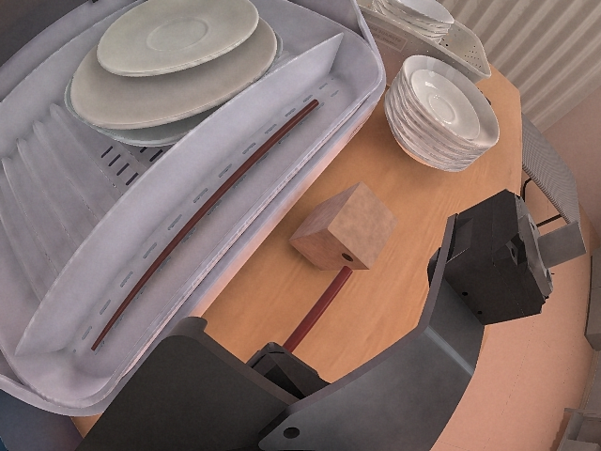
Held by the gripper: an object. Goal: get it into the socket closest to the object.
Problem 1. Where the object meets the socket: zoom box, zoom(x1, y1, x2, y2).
zoom(300, 230, 400, 330)
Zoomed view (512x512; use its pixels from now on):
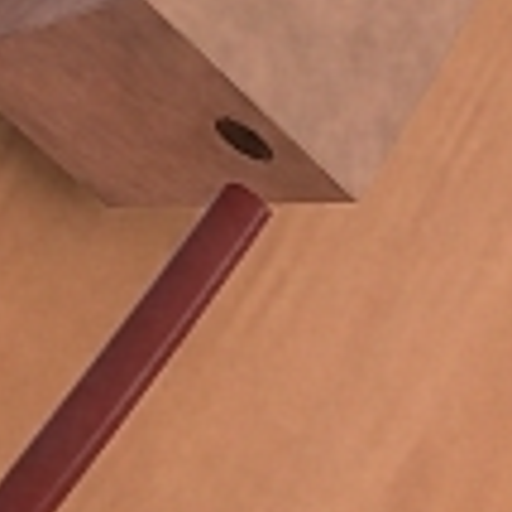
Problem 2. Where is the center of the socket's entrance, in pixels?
(244, 140)
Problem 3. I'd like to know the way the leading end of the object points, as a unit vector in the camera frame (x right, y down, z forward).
[0.61, -0.72, 0.34]
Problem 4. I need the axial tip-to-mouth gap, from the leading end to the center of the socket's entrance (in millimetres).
6
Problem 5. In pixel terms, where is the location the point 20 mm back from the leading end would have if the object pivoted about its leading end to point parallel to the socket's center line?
(148, 348)
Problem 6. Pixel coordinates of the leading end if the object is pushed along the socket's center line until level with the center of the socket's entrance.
(277, 155)
